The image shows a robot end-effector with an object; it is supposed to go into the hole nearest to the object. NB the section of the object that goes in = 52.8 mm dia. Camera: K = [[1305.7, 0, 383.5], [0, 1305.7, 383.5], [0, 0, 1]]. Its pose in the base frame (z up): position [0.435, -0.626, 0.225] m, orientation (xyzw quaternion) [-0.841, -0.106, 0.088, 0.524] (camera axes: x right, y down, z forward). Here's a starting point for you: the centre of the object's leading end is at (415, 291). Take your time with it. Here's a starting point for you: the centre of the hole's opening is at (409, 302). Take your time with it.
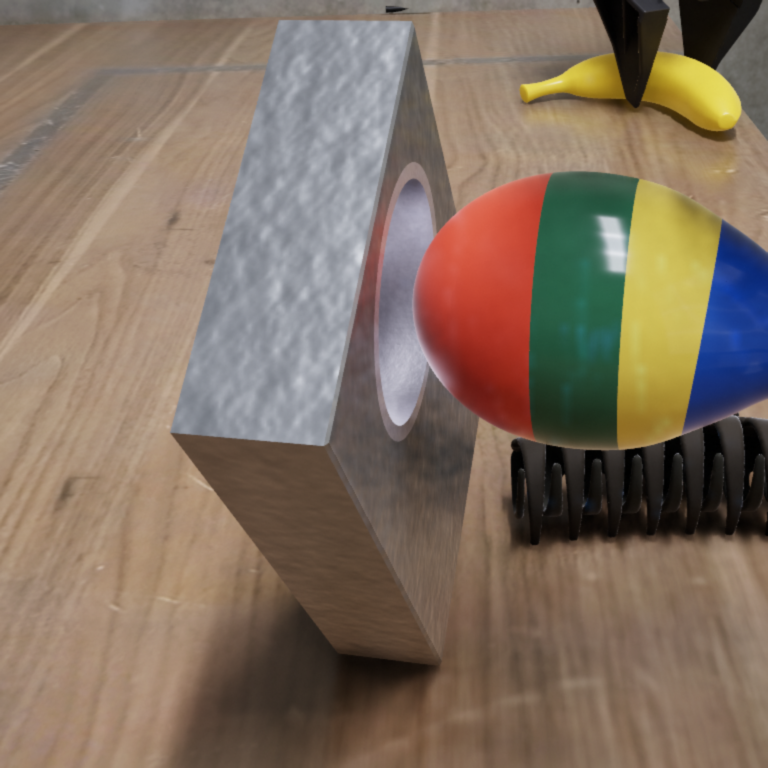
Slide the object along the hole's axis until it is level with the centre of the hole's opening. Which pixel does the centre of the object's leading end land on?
(404, 291)
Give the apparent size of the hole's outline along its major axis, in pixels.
247
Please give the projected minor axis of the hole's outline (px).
54
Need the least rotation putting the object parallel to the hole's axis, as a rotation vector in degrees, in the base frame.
[0, -3, 0]
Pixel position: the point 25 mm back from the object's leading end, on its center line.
(531, 305)
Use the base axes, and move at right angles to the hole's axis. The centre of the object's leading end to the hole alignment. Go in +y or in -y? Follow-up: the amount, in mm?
3.4 mm +y
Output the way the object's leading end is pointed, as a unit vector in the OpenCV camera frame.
[-0.97, -0.13, 0.21]
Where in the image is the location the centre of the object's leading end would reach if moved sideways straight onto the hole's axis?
(419, 303)
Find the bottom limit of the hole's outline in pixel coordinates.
(401, 425)
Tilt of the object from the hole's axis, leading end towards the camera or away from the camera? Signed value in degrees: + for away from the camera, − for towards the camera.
-1
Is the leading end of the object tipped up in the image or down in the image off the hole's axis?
Up
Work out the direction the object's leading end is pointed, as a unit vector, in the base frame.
[-1.00, -0.02, 0.06]
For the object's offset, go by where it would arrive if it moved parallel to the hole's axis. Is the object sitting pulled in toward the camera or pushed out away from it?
Pulled in toward the camera, 4.7 mm.
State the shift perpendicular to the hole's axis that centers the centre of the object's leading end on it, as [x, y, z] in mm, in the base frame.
[-0.1, 3.4, -4.1]
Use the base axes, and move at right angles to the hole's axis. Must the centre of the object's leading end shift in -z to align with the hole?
Yes
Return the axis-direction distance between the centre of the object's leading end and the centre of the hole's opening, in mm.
2.3
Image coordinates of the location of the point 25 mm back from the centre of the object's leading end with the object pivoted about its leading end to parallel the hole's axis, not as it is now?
(531, 298)
